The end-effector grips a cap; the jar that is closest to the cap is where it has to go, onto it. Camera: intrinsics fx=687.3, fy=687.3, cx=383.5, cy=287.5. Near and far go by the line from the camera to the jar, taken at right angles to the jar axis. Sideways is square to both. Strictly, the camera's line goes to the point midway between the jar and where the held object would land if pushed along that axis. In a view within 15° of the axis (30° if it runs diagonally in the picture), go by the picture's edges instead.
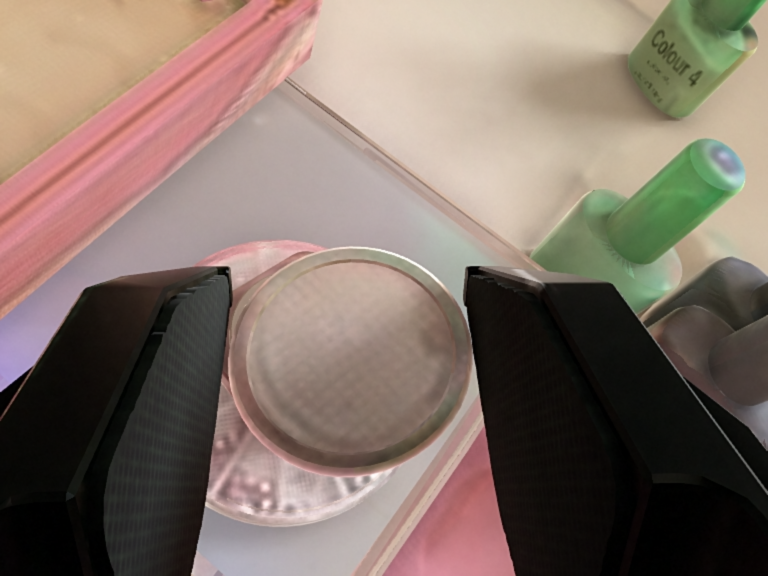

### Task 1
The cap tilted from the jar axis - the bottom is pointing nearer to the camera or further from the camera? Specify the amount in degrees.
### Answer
Further, 9 degrees
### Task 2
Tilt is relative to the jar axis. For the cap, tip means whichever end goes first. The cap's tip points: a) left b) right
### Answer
b
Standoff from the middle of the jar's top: 30 mm
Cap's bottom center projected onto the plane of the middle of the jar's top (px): [315, 422]
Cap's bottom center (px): [351, 364]
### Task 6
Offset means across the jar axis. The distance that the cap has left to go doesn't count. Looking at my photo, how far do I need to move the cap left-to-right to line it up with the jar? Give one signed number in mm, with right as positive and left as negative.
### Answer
-9 mm
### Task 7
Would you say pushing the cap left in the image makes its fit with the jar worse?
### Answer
No
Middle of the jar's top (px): [302, 328]
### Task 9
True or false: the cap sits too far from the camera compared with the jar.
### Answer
False
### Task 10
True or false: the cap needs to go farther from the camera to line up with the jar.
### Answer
True
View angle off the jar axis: 24 degrees
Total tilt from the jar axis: 12 degrees
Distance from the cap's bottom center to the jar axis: 18 mm
